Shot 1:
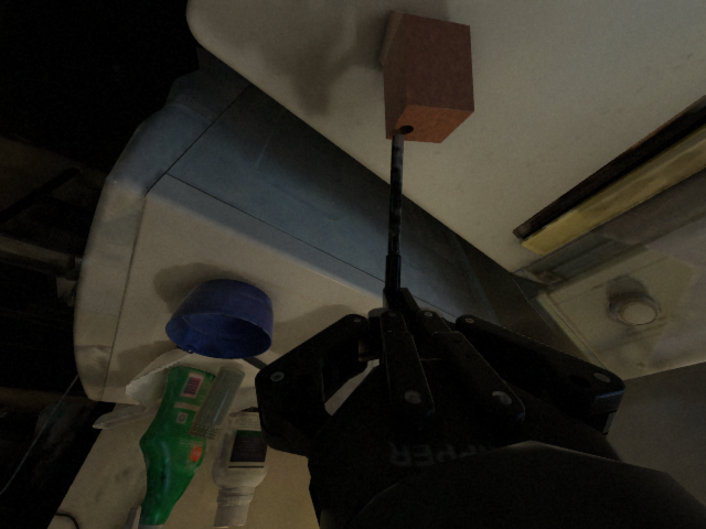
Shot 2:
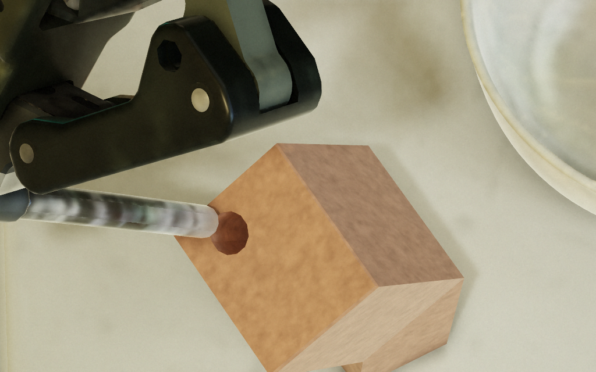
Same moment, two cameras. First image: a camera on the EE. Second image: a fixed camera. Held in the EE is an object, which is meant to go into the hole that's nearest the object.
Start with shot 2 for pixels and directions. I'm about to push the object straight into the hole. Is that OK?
No. Swing the object's rear end 4.4° down in the image and 2.2° closer to the camera, pivoting on its leading end. Move the object 3.1 mm down in the image and 4.4 mm closer to the camera. Then slide it straight in.
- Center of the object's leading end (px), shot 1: (398, 136)
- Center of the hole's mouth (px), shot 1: (405, 129)
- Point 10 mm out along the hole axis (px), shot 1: (406, 144)
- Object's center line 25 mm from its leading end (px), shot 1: (396, 170)
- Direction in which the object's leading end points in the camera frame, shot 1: [0.04, -1.00, 0.06]
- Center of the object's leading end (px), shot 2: (206, 222)
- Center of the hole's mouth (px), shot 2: (229, 233)
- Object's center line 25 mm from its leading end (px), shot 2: (154, 216)
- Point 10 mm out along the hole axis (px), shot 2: (210, 234)
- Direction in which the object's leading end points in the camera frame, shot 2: [0.48, 0.07, 0.88]
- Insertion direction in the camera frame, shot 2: [0.44, 0.00, 0.90]
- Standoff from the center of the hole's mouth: 3.7 mm
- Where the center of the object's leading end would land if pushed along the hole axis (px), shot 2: (213, 221)
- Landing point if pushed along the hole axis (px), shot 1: (397, 130)
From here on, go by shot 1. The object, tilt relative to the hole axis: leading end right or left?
Right
